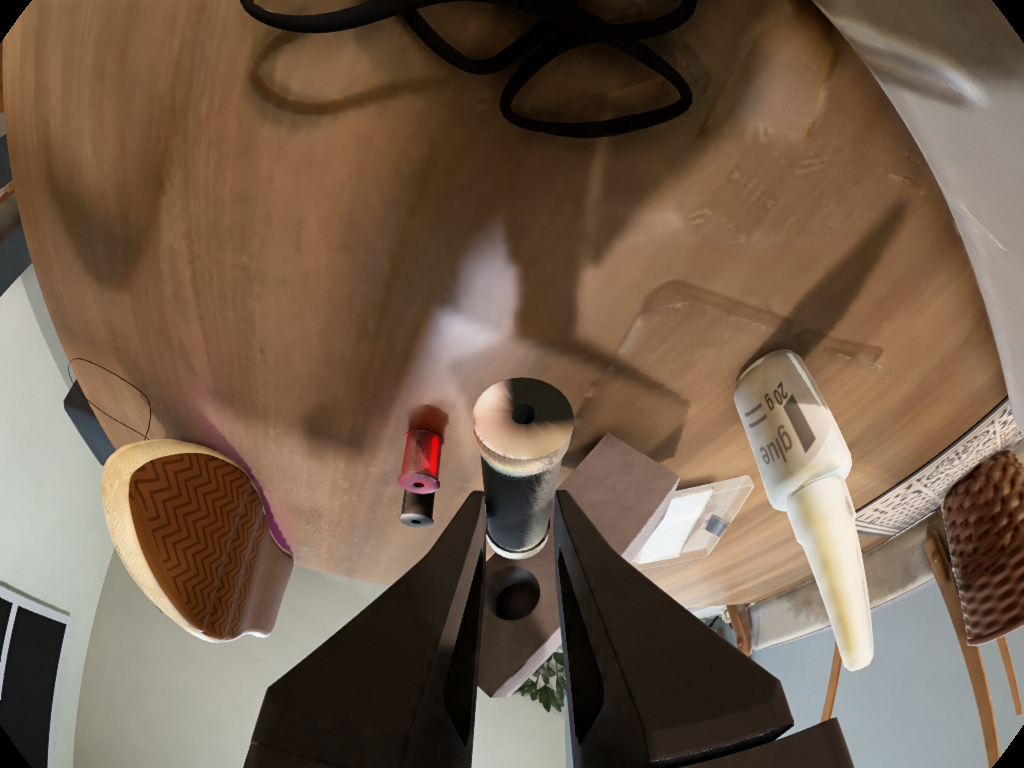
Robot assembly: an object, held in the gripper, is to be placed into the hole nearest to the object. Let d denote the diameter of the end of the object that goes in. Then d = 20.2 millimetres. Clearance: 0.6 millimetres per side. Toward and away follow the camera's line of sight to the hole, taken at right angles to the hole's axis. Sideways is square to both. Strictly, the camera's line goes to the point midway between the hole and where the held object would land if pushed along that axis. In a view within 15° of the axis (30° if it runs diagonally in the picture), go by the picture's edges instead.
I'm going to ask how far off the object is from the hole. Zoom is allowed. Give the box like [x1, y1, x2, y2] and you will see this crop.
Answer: [360, 360, 680, 680]
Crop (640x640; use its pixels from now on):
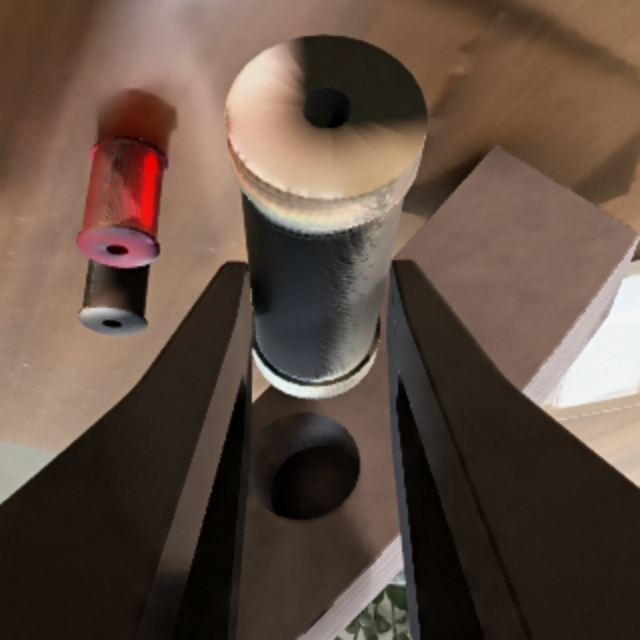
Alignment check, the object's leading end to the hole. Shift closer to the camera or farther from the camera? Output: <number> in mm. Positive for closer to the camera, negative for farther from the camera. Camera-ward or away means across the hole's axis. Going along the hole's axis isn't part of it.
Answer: +10.1
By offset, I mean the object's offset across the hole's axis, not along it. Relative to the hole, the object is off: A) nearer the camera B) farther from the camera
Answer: B
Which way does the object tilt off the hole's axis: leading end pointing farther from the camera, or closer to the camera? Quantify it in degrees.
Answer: Farther, 4 deg
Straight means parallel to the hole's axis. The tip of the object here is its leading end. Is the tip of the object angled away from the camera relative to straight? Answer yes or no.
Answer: yes
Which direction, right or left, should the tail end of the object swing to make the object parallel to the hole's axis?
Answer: Left
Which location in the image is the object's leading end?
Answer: [314, 341]
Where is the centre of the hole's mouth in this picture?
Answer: [302, 465]
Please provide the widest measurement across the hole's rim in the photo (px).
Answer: 115 px
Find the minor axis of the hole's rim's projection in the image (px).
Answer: 106 px
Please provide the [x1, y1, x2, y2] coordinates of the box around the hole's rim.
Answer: [246, 412, 360, 519]
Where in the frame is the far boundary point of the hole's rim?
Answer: [280, 417]
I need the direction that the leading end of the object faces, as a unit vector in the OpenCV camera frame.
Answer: [-0.01, 0.66, 0.75]
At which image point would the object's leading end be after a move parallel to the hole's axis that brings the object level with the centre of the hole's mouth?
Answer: [334, 396]
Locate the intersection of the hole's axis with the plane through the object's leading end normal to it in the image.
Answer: [275, 423]
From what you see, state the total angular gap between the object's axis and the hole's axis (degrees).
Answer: 9 deg
